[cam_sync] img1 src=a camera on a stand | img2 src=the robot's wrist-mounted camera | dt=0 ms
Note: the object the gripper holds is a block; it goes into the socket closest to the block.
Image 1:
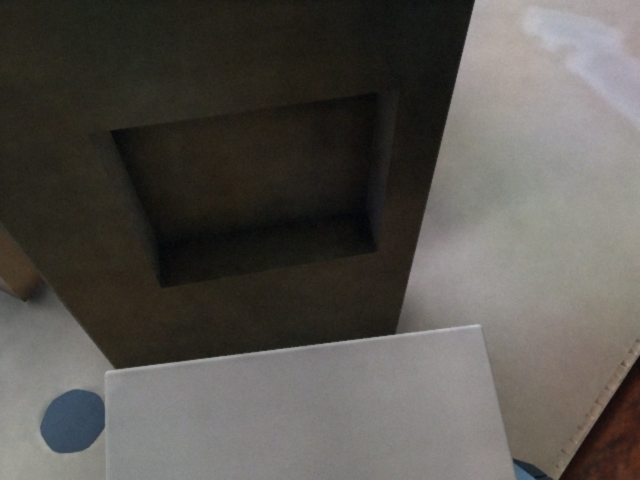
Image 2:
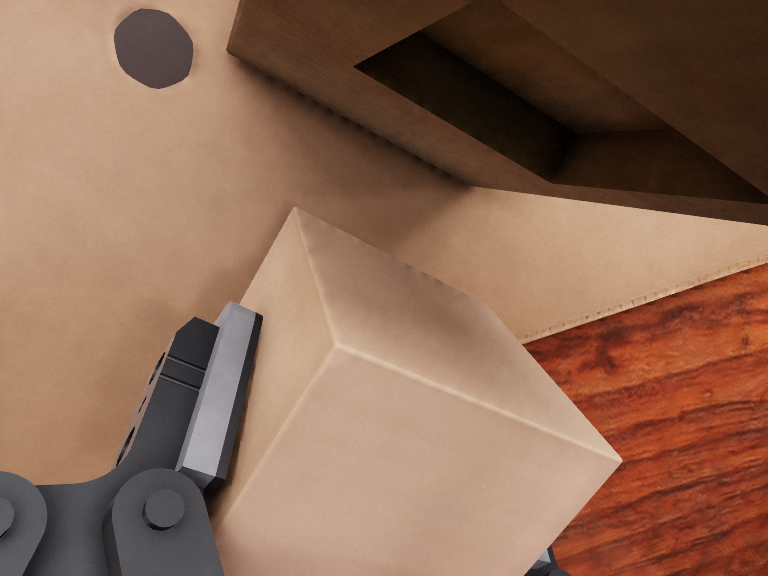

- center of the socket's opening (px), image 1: (261, 204)
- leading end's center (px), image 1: (295, 374)
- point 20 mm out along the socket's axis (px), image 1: (274, 279)
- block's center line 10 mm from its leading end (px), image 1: (301, 426)
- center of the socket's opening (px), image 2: (531, 124)
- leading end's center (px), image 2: (438, 316)
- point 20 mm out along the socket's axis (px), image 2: (485, 221)
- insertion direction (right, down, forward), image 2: [0.42, -0.90, -0.09]
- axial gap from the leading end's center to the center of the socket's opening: 40.7 mm
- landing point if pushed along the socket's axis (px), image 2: (528, 127)
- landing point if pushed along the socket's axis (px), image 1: (266, 210)

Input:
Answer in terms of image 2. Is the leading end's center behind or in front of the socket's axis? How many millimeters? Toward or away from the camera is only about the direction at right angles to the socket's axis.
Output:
2.6 mm behind

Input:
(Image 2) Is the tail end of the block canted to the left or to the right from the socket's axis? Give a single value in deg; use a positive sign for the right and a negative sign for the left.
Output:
-8.5

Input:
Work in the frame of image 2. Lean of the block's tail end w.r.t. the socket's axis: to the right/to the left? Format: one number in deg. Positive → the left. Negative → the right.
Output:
8.5

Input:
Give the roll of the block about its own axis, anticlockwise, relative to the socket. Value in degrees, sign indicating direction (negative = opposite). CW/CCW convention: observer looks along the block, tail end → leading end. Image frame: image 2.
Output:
-1.5

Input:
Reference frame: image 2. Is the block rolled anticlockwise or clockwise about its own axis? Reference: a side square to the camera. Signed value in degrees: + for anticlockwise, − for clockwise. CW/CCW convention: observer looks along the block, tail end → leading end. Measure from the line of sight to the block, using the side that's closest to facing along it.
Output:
-32.0

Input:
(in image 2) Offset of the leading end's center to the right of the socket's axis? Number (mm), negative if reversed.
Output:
-0.4

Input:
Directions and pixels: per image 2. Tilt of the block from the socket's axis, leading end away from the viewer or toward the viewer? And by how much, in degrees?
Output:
9.3 degrees toward

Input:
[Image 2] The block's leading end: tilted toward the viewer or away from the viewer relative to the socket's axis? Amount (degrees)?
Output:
9.3 degrees toward

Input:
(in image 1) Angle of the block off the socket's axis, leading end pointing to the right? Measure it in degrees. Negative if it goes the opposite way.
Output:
3.2

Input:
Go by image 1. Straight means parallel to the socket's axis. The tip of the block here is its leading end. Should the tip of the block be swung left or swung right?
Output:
It should be swung left.
